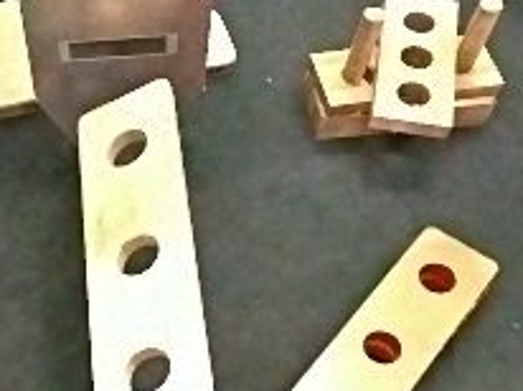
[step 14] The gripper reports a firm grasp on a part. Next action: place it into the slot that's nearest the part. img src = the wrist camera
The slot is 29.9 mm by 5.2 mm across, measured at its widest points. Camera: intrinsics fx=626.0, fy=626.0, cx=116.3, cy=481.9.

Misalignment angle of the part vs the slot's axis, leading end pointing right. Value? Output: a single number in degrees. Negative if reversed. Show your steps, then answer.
Leading end at [123, 103]
50 mm back along its center line: [137, 237]
If it were straight, that would be at [135, 238]
The difference has a component of 2.1 px right
At about 3.73 px/mm, that's 2.1 / 3.73 = 0.6 mm
Its tail end leans asin(0.6 / 50) = 1° that way, so its leading end points left
Answer: -1
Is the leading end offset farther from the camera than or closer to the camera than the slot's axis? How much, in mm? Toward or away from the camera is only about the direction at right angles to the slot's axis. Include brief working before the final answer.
Leading end at [123, 103], slot at [118, 48]
Gap along the axis ≈ 19.0 mm
Pushed straight in, it lands at [119, 57]
Its miss has a component of 10.0 px farther from the camera
Scale that way ≈ 3.23 px/mm
Offset = 10.0 / 3.23 = 3.1 mm
Answer: 3.1 mm farther
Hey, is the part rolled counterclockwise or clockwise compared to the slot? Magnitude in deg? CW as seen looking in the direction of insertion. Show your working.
Across its leading end, its midline runs from [81, 123] to [168, 81]
Matched to the slot, that would run from [75, 106] to [171, 99]
So it's rolled about 23° counterclockwise
Answer: 23° counterclockwise
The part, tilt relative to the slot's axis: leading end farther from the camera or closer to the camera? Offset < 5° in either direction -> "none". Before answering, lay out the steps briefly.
Leading end at [123, 103]
50 mm back along its center line: [137, 237]
If it were straight, that would be at [135, 238]
The difference has a component of 1.0 px closer to the camera
At about 2.63 px/mm, that's 1.0 / 2.63 = 0.4 mm
Its tail end leans asin(0.4 / 50) = 0° that way
Answer: none
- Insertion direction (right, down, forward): [-0.06, -0.94, 0.34]
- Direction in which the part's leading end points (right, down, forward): [-0.07, -0.93, 0.35]
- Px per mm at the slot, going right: 3.3
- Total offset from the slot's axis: 3.1 mm
